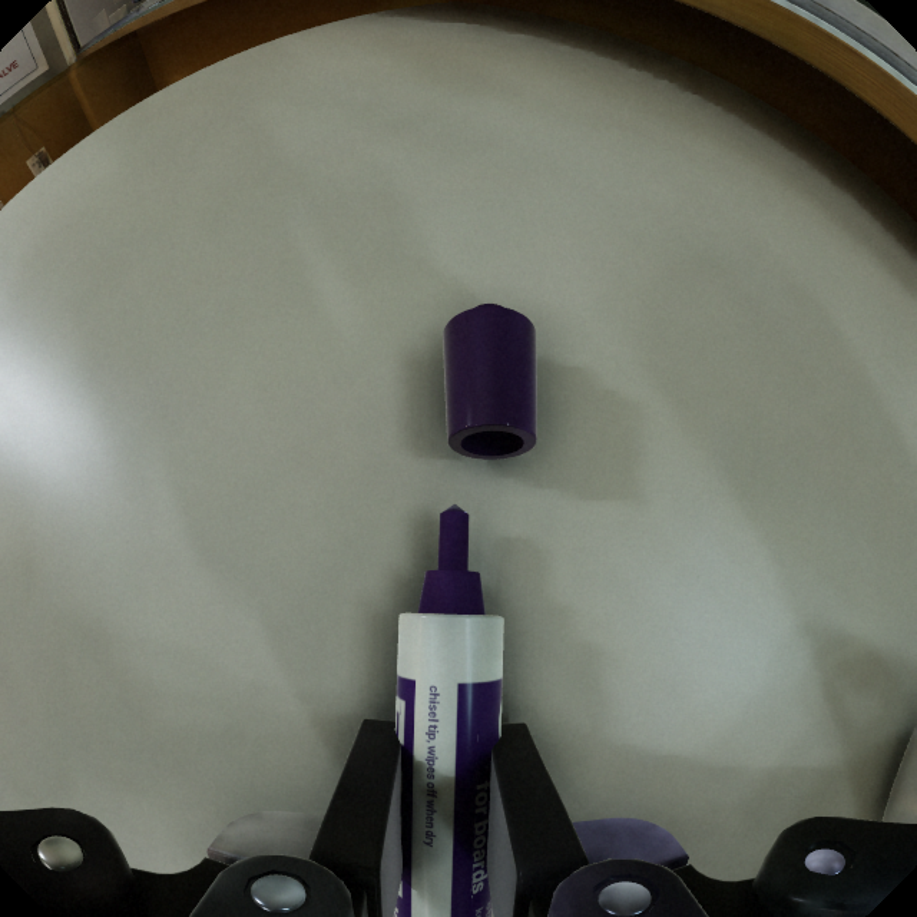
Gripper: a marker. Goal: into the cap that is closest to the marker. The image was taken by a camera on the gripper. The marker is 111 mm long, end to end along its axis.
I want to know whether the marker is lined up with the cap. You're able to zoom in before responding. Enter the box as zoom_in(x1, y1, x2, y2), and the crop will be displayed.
zoom_in(280, 370, 640, 730)
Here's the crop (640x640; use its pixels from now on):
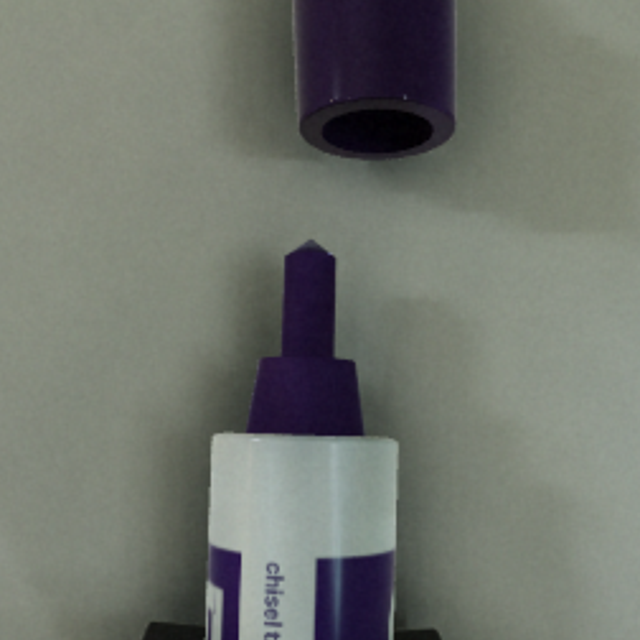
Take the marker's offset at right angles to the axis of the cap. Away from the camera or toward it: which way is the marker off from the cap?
away
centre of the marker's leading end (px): [311, 238]
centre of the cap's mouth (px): [377, 132]
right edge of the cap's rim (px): [433, 132]
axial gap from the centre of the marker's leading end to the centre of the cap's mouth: 10 mm
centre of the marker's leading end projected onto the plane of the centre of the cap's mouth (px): [312, 138]
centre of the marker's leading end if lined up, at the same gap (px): [379, 234]
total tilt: 1.3°
